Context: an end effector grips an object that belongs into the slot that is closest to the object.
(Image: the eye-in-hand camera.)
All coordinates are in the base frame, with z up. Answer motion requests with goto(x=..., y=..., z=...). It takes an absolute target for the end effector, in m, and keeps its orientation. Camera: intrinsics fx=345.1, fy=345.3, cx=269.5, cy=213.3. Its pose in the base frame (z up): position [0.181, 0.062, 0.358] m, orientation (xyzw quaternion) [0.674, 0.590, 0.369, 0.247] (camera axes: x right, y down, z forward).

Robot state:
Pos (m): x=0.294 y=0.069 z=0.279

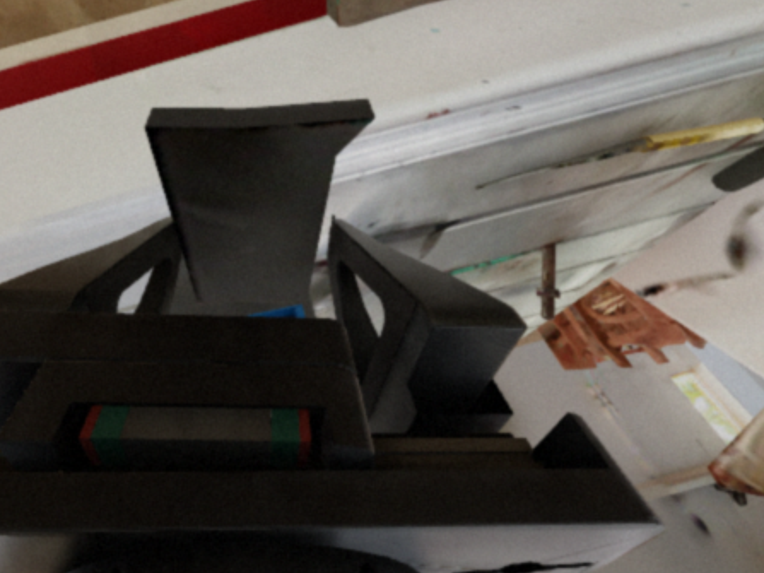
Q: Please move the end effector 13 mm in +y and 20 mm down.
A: goto(x=0.294, y=0.082, z=0.259)
